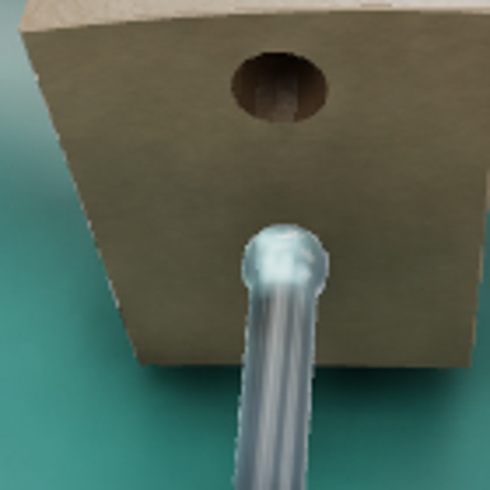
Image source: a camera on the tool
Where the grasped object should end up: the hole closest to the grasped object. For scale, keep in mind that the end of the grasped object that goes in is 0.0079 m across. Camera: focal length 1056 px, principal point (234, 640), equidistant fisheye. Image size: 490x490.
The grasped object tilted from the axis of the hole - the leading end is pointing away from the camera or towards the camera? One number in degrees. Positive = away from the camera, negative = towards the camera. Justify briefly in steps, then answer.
If it were straight, the grasped object would be seen about 48° from end-on
It's seen about 57° from end-on
Its tail end leans 57 - 48 = 9° away from the camera, so its leading end points towards the camera
So: -9

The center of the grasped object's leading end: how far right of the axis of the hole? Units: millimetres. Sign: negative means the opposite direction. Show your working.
Leading end at (287, 231), hole at (279, 88)
Gap along the axis ≈ 15.2 mm
Pushed straight in, it lands at (296, 122)
Its miss has a component of 19.6 px right
Scale that way ≈ 10.26 px/mm
Offset = 19.6 / 10.26 = 1.9 mm
So: 1.9

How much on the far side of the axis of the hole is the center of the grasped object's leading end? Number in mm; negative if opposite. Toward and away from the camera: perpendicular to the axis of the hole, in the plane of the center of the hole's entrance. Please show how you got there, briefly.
Leading end at (287, 231), hole at (279, 88)
Gap along the axis ≈ 15.2 mm
Pushed straight in, it lands at (296, 122)
Its miss has a component of 32.3 px away from the camera
Scale that way ≈ 7.4 px/mm
Offset = 32.3 / 7.4 = 4.4 mm
So: 4.4
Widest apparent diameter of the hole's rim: 98 px
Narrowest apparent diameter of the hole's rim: 71 px
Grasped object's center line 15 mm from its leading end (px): (277, 378)
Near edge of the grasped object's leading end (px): (289, 212)
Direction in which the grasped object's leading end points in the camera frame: [0.08, -0.98, 0.18]
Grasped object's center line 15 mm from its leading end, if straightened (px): (277, 364)
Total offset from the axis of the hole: 4.8 mm
